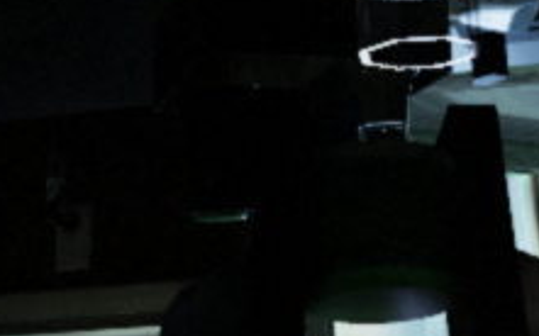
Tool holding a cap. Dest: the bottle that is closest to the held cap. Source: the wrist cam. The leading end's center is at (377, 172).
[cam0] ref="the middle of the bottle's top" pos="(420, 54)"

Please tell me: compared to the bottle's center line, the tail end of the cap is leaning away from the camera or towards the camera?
Towards

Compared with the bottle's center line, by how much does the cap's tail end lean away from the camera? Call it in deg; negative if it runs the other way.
-16

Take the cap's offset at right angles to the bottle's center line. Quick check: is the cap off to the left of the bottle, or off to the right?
It's off to the left.

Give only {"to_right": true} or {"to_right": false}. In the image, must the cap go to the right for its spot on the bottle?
{"to_right": true}

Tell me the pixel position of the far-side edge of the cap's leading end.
(381, 202)

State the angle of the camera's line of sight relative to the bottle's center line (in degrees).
75°

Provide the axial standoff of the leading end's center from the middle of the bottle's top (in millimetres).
18.6 mm

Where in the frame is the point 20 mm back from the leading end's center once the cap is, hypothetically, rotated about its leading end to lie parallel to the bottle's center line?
(384, 306)

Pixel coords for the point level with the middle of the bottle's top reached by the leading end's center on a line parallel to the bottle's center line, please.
(370, 57)
